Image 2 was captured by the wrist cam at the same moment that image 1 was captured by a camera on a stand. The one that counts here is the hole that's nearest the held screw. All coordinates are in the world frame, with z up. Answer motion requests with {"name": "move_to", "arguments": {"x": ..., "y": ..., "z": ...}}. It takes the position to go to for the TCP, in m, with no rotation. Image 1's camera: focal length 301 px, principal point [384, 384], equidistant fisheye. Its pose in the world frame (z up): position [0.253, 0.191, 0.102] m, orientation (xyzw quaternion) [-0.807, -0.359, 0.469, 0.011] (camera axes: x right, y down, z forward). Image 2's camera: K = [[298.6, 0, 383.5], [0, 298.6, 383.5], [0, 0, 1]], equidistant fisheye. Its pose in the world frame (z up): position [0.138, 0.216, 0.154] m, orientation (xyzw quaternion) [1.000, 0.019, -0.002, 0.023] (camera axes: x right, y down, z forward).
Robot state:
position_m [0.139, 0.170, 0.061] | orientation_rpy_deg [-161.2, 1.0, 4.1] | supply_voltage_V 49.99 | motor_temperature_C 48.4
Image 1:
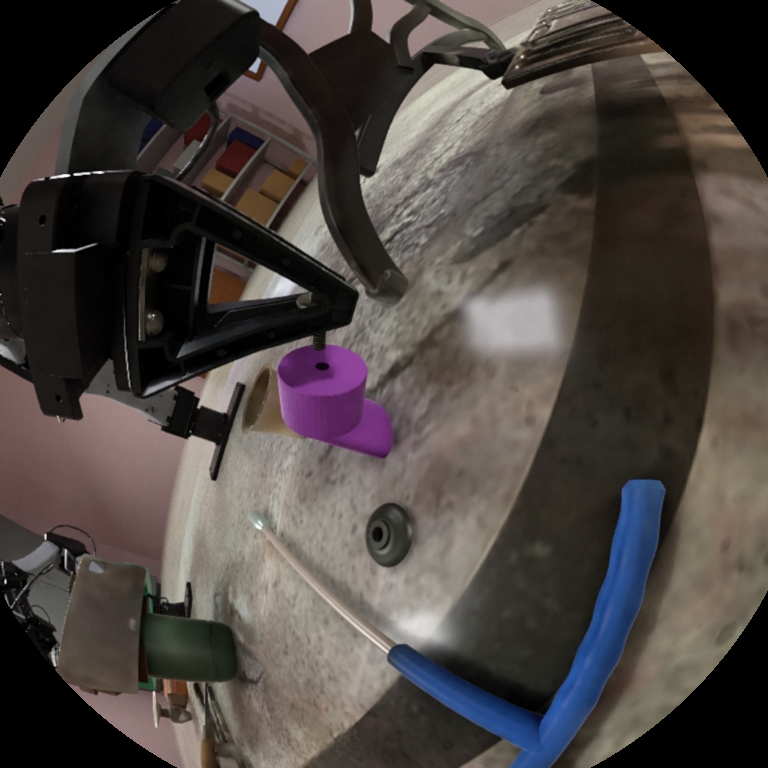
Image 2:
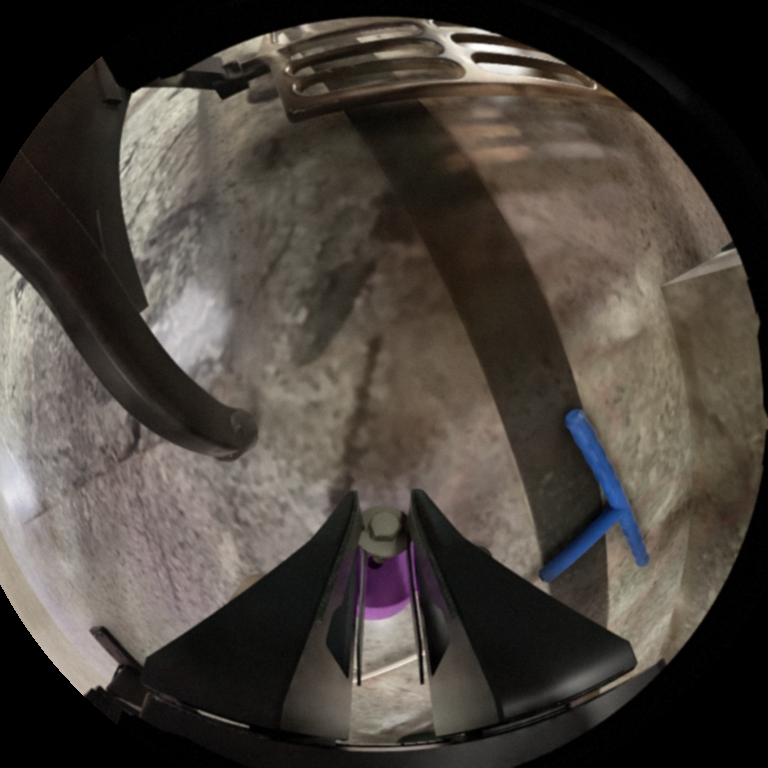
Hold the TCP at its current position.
{"name": "move_to", "arguments": {"x": 0.139, "y": 0.170, "z": 0.061}}

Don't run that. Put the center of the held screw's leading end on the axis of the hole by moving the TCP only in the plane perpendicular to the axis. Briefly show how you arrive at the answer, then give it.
Now at [0.139, 0.170, 0.061]
Move by [-0.001, 0.001, -0.002]
x: 0.139 - 0.001 = 0.138
y: 0.170 + 0.001 = 0.171
z: 0.061 - 0.002 = 0.059
Final answer: {"name": "move_to", "arguments": {"x": 0.138, "y": 0.171, "z": 0.059}}
